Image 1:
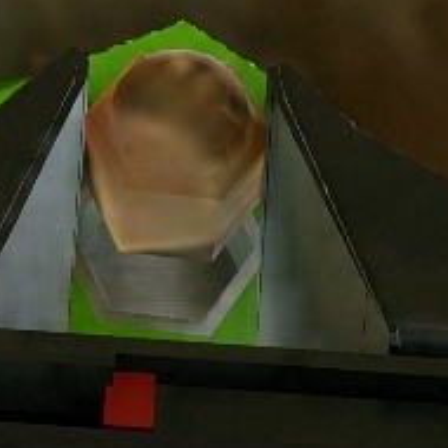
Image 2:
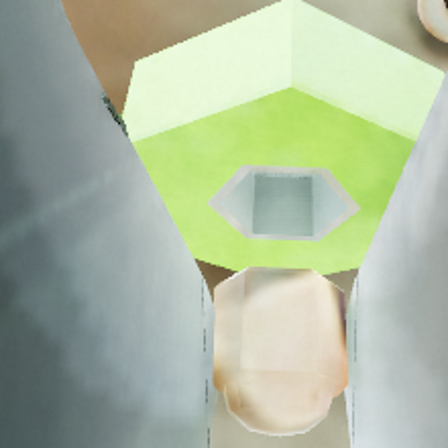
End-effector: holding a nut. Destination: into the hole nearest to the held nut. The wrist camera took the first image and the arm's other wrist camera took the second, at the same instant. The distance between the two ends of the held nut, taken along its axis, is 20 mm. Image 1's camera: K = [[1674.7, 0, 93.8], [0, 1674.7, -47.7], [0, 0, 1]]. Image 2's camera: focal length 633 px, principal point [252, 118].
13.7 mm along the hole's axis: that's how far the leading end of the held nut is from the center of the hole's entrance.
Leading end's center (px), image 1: [171, 193]
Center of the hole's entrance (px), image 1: [162, 237]
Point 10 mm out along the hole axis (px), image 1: [167, 204]
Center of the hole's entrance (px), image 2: [283, 206]
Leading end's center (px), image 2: [279, 283]
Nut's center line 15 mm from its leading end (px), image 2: [277, 391]
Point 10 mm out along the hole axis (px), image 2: [282, 261]
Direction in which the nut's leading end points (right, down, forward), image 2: [0.04, -0.85, 0.53]
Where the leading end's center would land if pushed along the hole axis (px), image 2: [281, 205]
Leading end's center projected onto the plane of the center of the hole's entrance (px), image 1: [164, 239]
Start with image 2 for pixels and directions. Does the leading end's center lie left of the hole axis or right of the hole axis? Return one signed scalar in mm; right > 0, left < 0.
-0.3
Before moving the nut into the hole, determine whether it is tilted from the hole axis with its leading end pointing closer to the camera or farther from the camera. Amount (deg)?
8° closer
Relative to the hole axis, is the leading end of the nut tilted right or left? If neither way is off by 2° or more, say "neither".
neither
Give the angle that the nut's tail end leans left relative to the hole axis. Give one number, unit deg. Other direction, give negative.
0
